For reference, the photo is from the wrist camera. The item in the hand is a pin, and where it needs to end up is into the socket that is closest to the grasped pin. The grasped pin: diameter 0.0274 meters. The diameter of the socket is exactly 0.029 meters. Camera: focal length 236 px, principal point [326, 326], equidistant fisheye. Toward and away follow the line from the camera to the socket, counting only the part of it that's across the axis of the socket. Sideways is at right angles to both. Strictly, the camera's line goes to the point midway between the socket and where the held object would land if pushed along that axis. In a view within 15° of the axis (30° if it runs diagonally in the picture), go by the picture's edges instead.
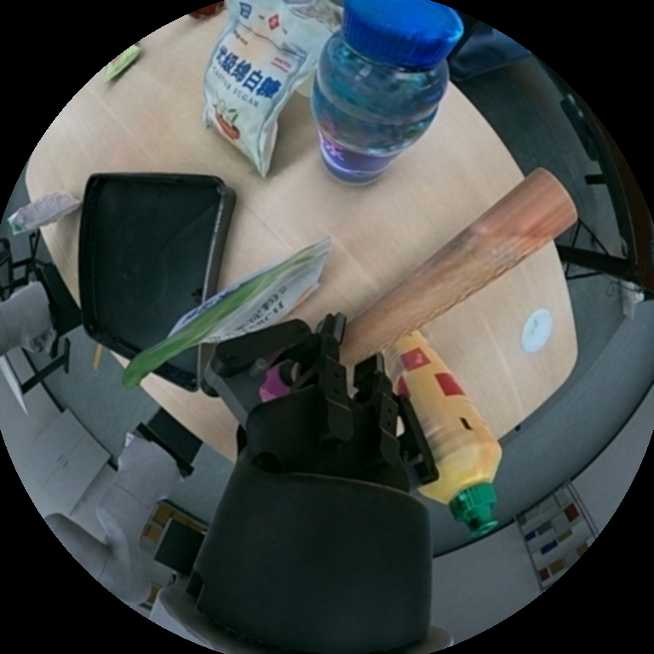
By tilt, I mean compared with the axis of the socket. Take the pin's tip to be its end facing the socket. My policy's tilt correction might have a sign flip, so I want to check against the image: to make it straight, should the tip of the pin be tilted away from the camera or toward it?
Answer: The tip should be tilted away from the camera.
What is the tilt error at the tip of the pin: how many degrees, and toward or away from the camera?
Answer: 4° toward the camera
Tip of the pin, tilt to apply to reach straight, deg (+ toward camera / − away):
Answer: -4°
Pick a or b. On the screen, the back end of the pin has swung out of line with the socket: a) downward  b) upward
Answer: b
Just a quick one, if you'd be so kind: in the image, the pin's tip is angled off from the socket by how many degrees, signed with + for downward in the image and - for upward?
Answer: +2°
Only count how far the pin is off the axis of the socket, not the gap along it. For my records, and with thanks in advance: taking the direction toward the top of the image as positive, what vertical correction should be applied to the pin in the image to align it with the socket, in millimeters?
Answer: +7.4 mm
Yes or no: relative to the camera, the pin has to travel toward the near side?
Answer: Yes
